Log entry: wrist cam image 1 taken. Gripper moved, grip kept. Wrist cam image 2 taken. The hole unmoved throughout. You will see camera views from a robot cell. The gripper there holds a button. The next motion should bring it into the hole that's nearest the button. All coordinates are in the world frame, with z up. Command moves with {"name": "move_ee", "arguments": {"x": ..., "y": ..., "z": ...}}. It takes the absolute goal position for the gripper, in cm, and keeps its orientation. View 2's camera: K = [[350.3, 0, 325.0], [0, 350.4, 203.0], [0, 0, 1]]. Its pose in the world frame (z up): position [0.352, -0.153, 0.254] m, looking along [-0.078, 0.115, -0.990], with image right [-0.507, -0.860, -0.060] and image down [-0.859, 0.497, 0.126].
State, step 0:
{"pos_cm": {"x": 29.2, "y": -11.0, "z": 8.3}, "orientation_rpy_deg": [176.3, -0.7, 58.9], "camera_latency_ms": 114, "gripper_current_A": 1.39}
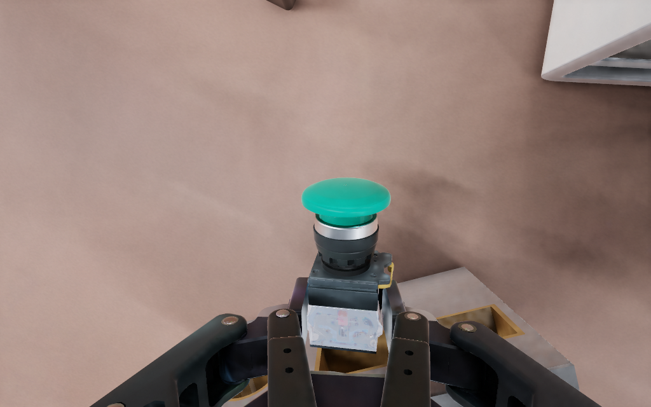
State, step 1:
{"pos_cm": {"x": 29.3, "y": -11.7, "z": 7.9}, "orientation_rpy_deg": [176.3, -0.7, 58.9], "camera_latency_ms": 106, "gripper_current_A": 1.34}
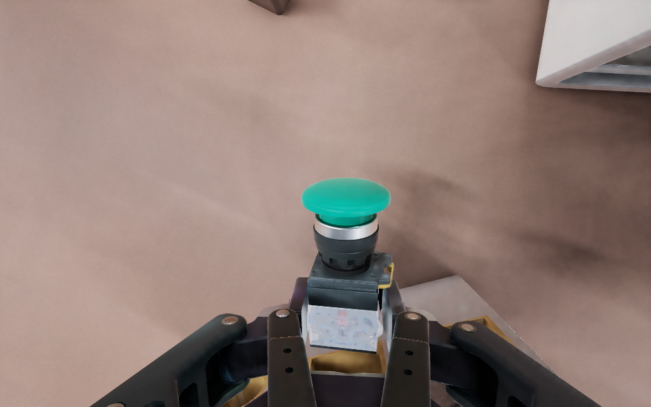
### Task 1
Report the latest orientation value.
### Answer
[176.3, -0.7, 58.9]
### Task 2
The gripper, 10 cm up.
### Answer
{"name": "move_ee", "arguments": {"x": 29.3, "y": -11.7, "z": 17.9}}
